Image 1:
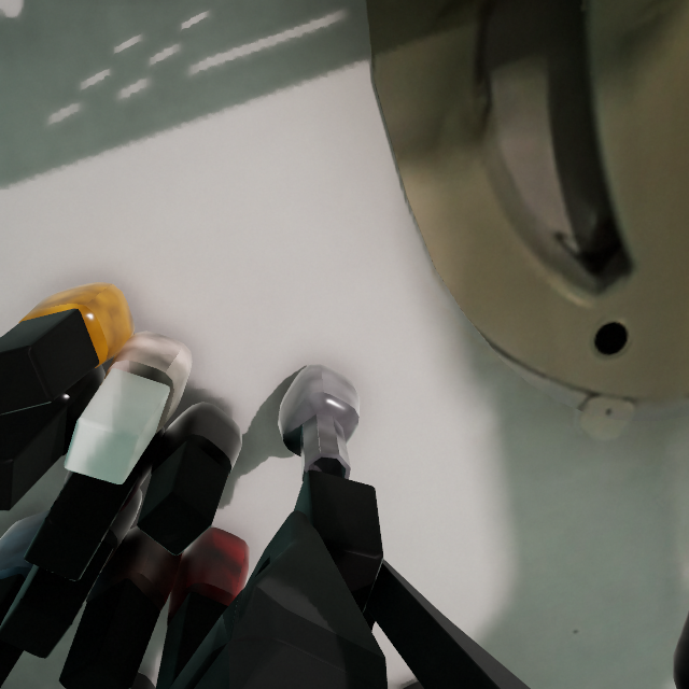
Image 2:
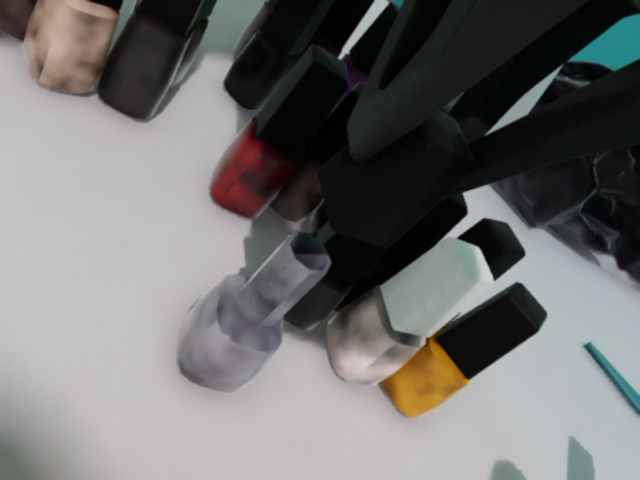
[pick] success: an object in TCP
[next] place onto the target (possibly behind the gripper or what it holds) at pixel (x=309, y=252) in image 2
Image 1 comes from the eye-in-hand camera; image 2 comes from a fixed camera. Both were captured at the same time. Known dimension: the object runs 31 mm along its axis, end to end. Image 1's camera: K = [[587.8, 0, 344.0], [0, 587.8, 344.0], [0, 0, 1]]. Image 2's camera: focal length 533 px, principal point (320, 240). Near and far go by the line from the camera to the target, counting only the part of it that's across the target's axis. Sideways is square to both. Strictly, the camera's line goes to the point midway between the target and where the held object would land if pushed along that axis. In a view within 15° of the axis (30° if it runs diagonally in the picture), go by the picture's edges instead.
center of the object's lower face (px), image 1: (331, 510)
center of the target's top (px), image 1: (326, 474)
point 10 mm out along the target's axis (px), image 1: (328, 492)
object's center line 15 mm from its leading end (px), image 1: (334, 540)
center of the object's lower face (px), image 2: (353, 208)
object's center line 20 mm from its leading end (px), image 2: (409, 160)
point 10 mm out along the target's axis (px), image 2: (329, 231)
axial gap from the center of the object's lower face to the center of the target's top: 20 mm
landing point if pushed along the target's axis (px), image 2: (309, 254)
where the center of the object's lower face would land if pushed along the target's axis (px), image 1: (326, 472)
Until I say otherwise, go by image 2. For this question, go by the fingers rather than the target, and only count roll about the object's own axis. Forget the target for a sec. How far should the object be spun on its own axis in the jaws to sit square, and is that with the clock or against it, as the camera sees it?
15 degrees with the clock
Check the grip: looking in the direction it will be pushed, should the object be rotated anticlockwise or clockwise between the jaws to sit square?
It should be rotated clockwise between the jaws.
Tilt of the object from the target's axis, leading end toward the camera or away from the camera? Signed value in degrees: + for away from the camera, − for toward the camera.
1
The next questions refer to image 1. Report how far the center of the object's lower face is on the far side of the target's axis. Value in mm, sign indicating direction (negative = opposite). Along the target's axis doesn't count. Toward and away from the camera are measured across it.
0
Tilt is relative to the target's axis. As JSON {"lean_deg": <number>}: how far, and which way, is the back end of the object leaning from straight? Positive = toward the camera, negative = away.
{"lean_deg": 5}
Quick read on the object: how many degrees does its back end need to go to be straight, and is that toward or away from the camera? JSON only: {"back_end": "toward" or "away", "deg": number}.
{"back_end": "away", "deg": 5}
